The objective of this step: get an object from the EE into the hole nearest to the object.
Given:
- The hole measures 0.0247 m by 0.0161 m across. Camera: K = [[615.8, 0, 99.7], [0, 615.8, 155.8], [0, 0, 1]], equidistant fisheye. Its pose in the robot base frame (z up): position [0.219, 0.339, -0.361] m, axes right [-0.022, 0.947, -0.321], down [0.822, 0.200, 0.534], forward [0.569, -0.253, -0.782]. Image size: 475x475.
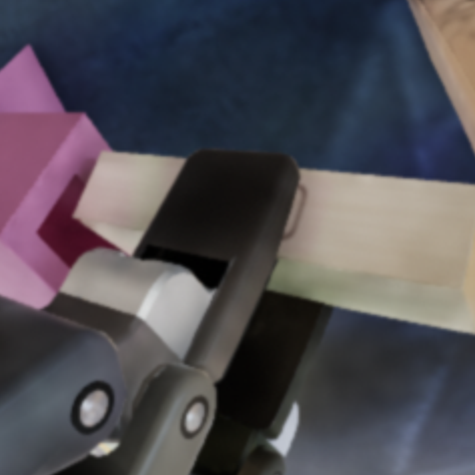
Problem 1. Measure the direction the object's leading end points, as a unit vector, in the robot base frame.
[0.37, -0.85, -0.37]

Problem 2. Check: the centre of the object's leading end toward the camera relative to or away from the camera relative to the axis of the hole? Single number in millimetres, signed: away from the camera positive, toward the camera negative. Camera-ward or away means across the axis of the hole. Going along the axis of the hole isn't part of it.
2.7

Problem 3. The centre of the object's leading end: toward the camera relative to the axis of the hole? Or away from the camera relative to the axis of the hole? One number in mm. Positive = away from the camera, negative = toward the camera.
2.7

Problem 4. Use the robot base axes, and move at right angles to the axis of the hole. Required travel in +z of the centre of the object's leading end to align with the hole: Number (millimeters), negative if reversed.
6.7

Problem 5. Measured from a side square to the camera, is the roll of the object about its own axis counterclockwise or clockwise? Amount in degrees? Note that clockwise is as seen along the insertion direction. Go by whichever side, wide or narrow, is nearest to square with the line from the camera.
clockwise, 18.7 degrees

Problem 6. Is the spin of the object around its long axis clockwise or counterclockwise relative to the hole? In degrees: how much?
counterclockwise, 12.5 degrees

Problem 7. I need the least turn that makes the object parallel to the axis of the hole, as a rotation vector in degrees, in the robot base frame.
[-2, -1, 0]

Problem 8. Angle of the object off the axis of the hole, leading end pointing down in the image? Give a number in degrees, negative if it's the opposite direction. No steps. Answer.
-1.3

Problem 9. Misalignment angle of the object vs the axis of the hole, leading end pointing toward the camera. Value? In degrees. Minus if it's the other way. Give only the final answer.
-1.5

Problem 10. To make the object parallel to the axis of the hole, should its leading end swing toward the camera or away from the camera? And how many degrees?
toward, 1.5 degrees

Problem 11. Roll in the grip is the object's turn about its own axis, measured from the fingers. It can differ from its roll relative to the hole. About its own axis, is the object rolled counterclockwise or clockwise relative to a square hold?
counterclockwise
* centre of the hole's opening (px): (86, 237)
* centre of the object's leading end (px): (120, 208)
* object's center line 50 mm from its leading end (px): (335, 244)
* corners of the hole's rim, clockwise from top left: (75, 172), (130, 240), (96, 296), (35, 232)
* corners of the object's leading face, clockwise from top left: (101, 150), (163, 200), (138, 261), (71, 216)
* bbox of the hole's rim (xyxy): [35, 172, 130, 296]
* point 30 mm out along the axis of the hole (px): (199, 258)
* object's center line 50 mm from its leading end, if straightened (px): (339, 238)
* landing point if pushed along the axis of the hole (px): (100, 205)
